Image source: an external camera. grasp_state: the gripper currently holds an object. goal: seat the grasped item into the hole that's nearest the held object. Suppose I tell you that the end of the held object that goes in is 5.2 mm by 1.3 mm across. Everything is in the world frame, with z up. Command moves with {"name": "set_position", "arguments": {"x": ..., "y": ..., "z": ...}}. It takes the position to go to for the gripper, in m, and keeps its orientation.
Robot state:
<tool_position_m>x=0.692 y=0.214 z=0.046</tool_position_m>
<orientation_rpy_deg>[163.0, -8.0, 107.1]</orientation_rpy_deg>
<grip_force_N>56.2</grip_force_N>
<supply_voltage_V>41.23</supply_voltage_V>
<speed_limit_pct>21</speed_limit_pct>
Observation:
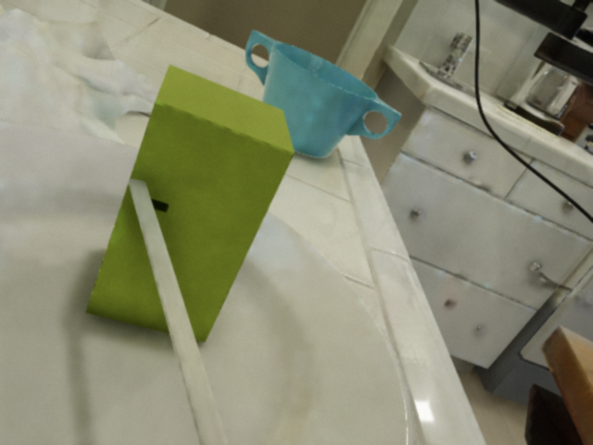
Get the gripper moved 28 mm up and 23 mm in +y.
{"name": "set_position", "arguments": {"x": 0.692, "y": 0.237, "z": 0.074}}

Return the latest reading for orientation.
[163.0, -8.0, 107.1]
